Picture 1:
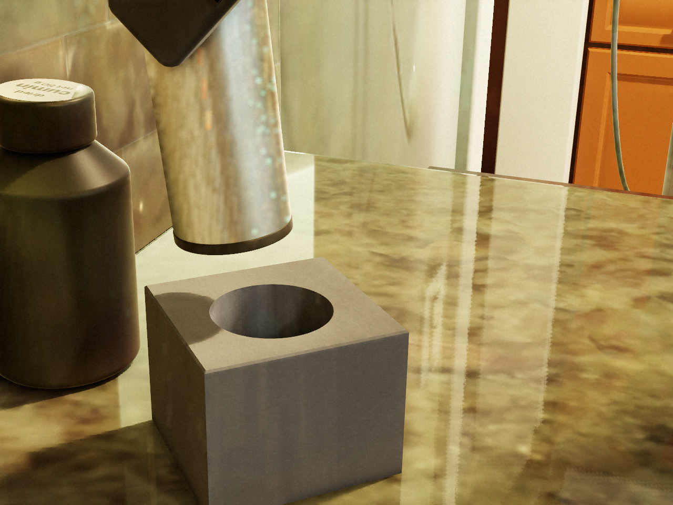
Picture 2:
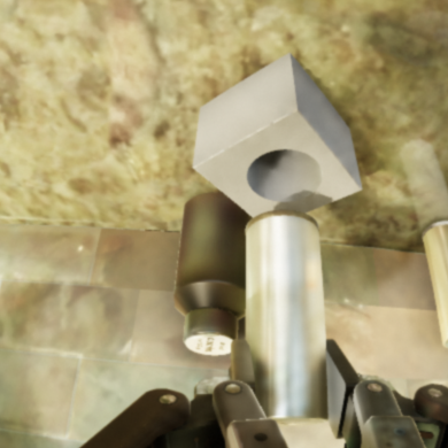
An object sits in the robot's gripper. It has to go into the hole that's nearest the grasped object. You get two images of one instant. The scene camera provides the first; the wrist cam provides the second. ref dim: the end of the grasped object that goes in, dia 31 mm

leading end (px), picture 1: (234, 232)
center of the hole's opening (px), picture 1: (271, 309)
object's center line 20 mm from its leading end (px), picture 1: (223, 158)
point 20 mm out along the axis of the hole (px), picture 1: (271, 239)
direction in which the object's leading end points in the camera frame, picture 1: [0.10, 0.92, 0.38]
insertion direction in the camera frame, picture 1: [-0.02, 0.92, 0.38]
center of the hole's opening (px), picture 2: (284, 177)
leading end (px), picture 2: (282, 229)
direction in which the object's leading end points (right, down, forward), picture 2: [0.03, -0.93, 0.36]
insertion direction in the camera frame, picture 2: [0.06, -0.89, 0.46]
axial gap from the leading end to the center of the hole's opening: 20.5 mm
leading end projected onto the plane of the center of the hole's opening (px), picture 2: (280, 193)
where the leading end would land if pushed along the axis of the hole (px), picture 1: (235, 303)

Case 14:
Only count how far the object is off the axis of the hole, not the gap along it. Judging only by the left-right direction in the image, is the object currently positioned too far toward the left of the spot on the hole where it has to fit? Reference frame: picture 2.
Yes

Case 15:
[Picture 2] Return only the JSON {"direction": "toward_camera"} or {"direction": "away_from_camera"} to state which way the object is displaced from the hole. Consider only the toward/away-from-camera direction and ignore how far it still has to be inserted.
{"direction": "away_from_camera"}

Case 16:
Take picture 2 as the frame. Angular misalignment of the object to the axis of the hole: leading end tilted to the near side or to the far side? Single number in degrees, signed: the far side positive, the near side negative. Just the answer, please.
-7

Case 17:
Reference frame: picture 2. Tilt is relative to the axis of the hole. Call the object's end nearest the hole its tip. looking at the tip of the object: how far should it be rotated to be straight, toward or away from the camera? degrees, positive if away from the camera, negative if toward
+7°
